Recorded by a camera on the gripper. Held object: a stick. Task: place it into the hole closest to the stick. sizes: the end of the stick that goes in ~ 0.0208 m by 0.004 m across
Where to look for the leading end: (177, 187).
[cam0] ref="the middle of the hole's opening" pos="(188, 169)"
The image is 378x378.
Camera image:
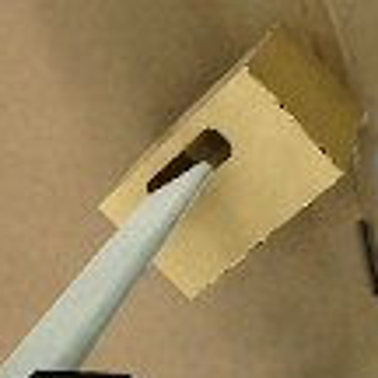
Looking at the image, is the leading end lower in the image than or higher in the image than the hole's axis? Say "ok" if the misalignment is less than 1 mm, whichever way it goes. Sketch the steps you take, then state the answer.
Leading end at (177, 187), hole at (188, 169)
Gap along the axis ≈ 4.1 mm
Pushed straight in, it lands at (181, 181)
Its miss has a component of 12.8 px down in the image
Scale that way ≈ 3.73 px/mm
Offset = 12.8 / 3.73 = 3.4 mm
=> lower
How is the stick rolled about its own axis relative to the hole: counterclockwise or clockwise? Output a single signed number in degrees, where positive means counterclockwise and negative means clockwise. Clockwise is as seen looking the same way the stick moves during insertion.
-11
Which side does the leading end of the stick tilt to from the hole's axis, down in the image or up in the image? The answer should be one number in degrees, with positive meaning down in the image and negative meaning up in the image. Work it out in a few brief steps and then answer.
Leading end at (177, 187)
50 mm back along its center line: (131, 247)
If it were straight, that would be at (114, 272)
The difference has a component of 26.1 px up in the image
At about 4.45 px/mm, that's 26.1 / 4.45 = 5.9 mm
Its tail end leans asin(5.9 / 50) = 7° that way, so its leading end points down in the image
=> 7
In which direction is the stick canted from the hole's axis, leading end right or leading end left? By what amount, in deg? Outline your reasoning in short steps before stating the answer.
Leading end at (177, 187)
50 mm back along its center line: (131, 247)
If it were straight, that would be at (114, 272)
The difference has a component of 17.3 px right
At about 4.73 px/mm, that's 17.3 / 4.73 = 3.7 mm
Its tail end leans asin(3.7 / 50) = 4° that way, so its leading end points left
=> left, 4 degrees
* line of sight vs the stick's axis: 18 degrees
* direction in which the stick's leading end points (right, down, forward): [0.17, -0.33, 0.93]
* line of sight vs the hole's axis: 24 degrees
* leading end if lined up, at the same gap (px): (184, 174)
